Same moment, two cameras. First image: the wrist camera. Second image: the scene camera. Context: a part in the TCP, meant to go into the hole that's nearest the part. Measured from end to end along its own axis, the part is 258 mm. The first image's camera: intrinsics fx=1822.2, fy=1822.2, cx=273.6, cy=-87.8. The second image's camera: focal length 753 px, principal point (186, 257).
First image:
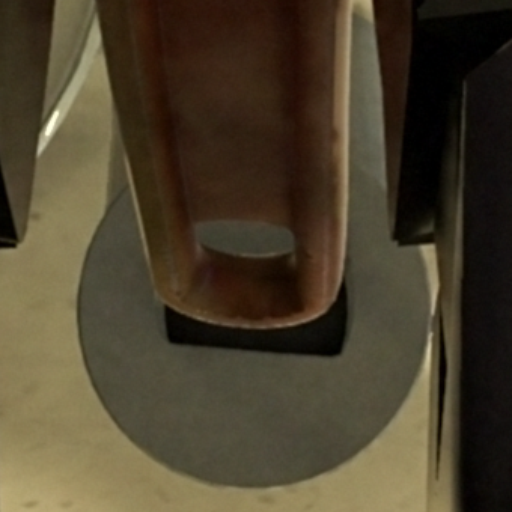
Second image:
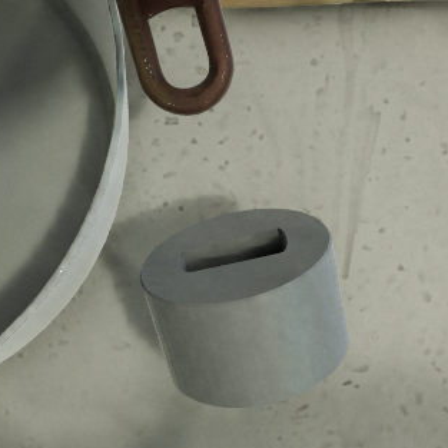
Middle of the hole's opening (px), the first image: (254, 305)
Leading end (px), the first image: (249, 301)
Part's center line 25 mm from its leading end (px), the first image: (243, 207)
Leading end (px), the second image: (198, 114)
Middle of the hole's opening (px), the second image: (233, 251)
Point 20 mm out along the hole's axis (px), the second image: (214, 174)
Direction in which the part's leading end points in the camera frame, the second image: [0.26, 0.95, 0.16]
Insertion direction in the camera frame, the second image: [0.24, 0.87, 0.44]
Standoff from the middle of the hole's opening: 35.0 mm
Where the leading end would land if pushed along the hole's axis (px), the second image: (233, 256)
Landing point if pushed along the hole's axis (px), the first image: (252, 323)

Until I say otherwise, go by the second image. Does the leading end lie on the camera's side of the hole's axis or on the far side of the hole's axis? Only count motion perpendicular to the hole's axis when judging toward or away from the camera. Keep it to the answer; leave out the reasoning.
Camera's side

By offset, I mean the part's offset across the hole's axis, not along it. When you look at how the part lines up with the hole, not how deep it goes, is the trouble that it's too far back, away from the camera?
No

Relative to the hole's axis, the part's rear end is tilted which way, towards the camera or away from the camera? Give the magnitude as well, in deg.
17° away

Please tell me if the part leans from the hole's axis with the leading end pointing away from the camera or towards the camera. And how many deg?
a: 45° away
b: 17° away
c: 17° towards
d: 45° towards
c

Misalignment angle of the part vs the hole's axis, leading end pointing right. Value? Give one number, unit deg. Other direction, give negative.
+1

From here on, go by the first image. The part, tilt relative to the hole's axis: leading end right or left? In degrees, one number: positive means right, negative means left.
+1

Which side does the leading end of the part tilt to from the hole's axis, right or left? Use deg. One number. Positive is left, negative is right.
-1
